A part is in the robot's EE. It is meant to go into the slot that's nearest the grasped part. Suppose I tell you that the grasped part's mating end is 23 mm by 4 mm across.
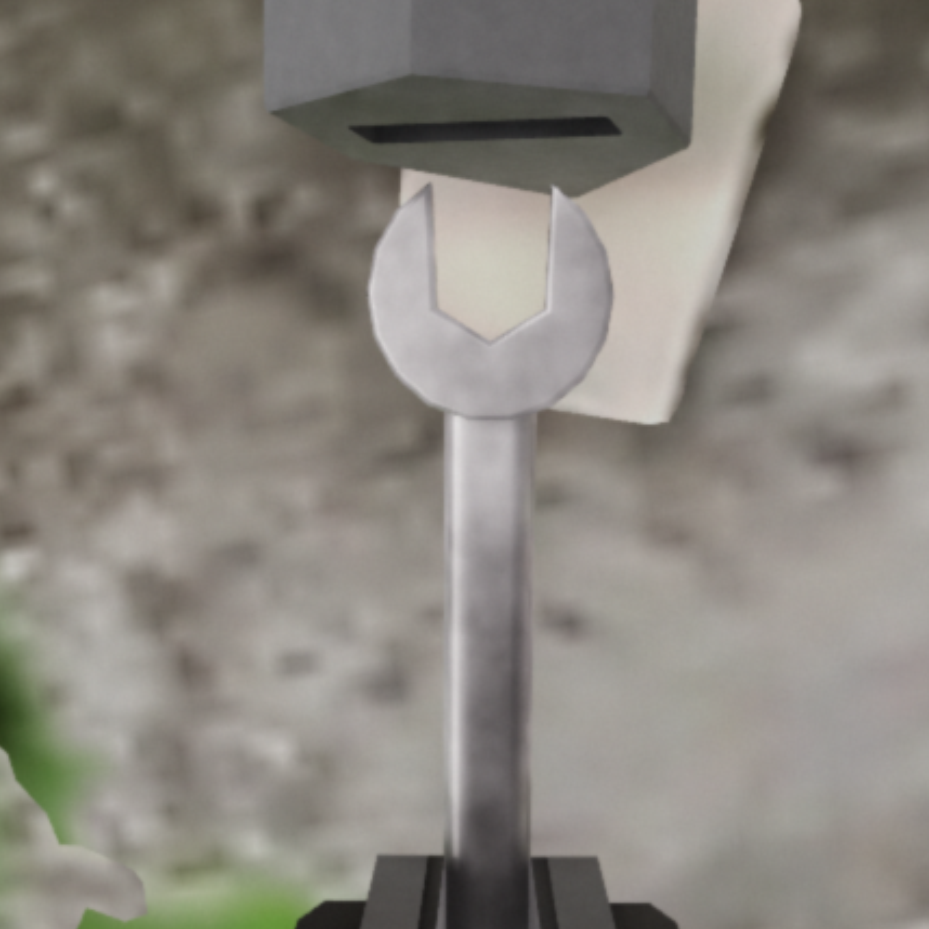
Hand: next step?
Twist the part 16° counterclockwise, as seen from its back end. Shift the part 14 mm away from the camera. Then guide it straight in.
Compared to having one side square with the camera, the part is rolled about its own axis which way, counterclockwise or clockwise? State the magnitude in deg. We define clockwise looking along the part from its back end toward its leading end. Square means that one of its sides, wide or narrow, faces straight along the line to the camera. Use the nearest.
counterclockwise, 1°
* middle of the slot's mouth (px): [484, 130]
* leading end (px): [491, 184]
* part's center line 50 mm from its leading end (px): [487, 717]
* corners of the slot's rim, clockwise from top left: [344, 126], [607, 116], [624, 135], [373, 144]
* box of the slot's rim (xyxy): [344, 116, 624, 144]
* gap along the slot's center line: 8 mm
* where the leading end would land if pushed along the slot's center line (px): [493, 96]
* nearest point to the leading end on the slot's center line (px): [483, 210]
